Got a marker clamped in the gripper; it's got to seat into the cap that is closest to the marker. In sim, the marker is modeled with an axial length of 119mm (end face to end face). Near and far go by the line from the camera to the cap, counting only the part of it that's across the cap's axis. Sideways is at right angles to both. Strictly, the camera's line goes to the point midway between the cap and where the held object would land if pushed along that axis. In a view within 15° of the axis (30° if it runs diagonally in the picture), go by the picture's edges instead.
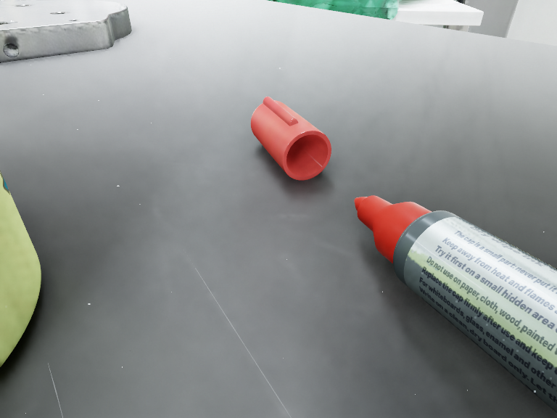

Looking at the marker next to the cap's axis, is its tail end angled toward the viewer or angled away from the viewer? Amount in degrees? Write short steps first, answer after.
If it were straight, the marker would be seen about 47° from end-on
It's seen about 42° from end-on
Its tail end leans 47 - 42 = 5° toward the viewer, so its leading end points away from the viewer
=> Toward, 5°
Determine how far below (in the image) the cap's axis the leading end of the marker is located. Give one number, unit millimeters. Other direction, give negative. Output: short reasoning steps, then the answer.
Leading end at [356, 199], cap at [307, 156]
Gap along the axis ≈ 29.4 mm
Pushed straight in, it lands at [308, 154]
Its miss has a component of 1.5 px toward the top of the picture
Scale that way ≈ 3.07 px/mm
Offset = 1.5 / 3.07 = 0.5 mm
=> -0.5
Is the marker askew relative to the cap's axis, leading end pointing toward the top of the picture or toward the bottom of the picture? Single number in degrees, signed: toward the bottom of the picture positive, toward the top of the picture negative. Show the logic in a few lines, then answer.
Leading end at [356, 199]
50 mm back along its center line: [526, 315]
If it were straight, that would be at [511, 345]
The difference has a component of 31.8 px toward the top of the picture
At about 6.09 px/mm, that's 31.8 / 6.09 = 5.2 mm
Its tail end leans asin(5.2 / 50) = 6° that way, so its leading end points toward the bottom of the picture
=> +6
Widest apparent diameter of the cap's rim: 46 px
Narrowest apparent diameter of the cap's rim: 36 px
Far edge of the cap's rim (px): [320, 168]
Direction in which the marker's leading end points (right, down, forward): [-0.39, -0.40, 0.83]
